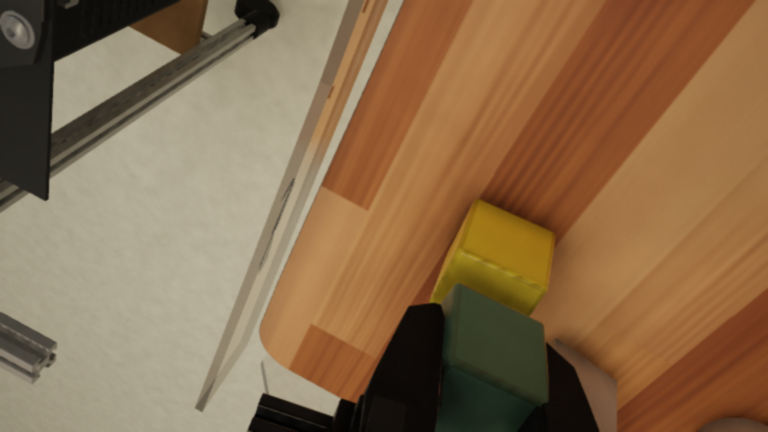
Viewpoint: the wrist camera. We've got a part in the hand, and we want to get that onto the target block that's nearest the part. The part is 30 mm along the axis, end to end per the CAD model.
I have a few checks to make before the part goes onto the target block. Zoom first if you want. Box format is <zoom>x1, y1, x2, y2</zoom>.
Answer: <zoom>370, 140, 660, 430</zoom>
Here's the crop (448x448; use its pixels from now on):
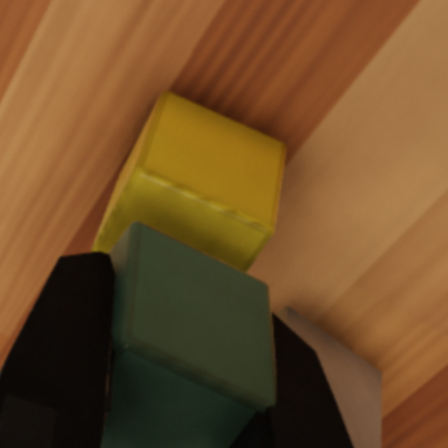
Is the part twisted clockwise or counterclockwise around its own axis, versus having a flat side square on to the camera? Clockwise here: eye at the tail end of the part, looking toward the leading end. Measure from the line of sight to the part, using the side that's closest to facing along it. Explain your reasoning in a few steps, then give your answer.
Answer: Across its leading end, its midline runs from (96, 263) to (229, 327)
Square to the camera, that would run from (87, 288) to (241, 303)
So it's rolled about 27° clockwise
So: Clockwise
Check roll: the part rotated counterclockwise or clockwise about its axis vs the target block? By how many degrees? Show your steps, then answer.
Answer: Across its leading end, its midline runs from (96, 263) to (229, 327)
Matched to the target block, that would run from (92, 270) to (234, 321)
So it's rolled about 8° clockwise
So: 8° clockwise
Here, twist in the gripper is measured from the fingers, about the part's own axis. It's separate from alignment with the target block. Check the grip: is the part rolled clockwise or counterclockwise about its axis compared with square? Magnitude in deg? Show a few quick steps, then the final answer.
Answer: Across its leading end, its midline runs from (96, 263) to (229, 327)
Square in the fingers, that would run from (92, 271) to (235, 320)
So it's rolled about 9° clockwise
So: 9° clockwise
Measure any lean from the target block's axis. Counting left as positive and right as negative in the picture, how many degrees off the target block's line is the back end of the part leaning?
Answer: -8°
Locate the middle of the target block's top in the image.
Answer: (175, 248)
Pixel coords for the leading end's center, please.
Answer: (163, 296)
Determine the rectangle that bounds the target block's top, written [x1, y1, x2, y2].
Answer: [85, 167, 276, 323]
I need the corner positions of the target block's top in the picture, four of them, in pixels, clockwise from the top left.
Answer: (134, 167), (276, 232), (214, 323), (85, 263)
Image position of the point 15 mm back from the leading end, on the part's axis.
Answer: (159, 358)
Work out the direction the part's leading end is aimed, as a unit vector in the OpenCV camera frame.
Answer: [0.17, -0.56, 0.81]
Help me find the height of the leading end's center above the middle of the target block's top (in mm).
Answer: 13.6
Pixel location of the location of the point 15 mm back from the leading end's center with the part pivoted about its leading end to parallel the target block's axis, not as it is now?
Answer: (147, 356)
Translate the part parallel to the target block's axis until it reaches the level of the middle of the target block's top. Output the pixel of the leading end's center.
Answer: (176, 248)
